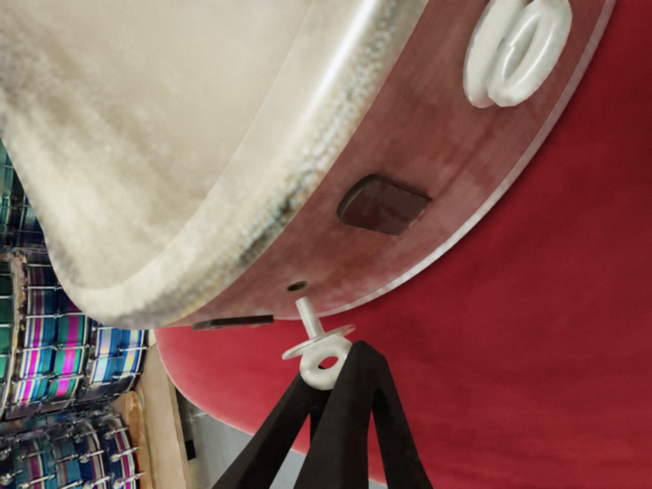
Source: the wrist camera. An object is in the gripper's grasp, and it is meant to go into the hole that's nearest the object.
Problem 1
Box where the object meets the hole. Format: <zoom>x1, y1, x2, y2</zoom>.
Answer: <zoom>250, 240, 400, 390</zoom>
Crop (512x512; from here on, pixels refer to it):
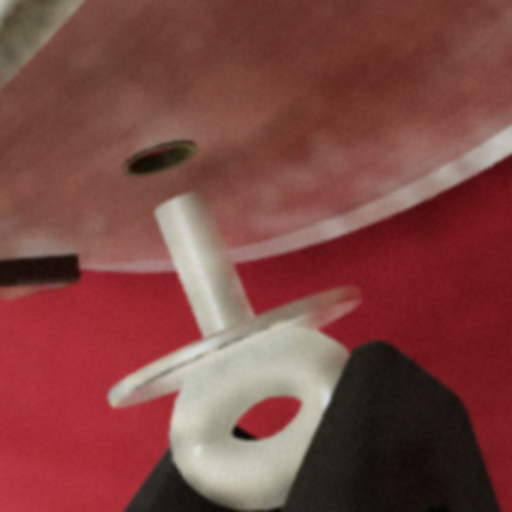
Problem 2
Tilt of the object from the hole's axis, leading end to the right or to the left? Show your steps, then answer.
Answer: Leading end at (178, 202)
20 mm back along its center line: (252, 385)
If it were straight, that would be at (238, 389)
The difference has a component of 14.8 px to the right
At about 10.18 px/mm, that's 14.8 / 10.18 = 1.5 mm
Its tail end leans asin(1.5 / 20) = 4° that way, so its leading end points to the left
Final answer: left
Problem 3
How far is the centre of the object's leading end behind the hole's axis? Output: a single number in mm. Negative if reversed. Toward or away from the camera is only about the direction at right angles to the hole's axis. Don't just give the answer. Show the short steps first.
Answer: Leading end at (178, 202), hole at (160, 161)
Gap along the axis ≈ 2.8 mm
Pushed straight in, it lands at (171, 177)
Its miss has a component of 19.3 px away from the viewer
Scale that way ≈ 2.88 px/mm
Offset = 19.3 / 2.88 = 6.7 mm
Final answer: 6.7
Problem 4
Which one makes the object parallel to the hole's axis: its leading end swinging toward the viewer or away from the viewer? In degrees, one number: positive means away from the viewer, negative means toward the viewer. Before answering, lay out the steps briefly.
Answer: If it were straight, the object would be seen about 74° from end-on
It's seen about 78° from end-on
Its tail end leans 78 - 74 = 4° away from the viewer, so its leading end points toward the viewer
Final answer: 4
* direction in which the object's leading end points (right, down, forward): [-0.39, -0.87, 0.31]
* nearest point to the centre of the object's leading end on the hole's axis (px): (168, 186)
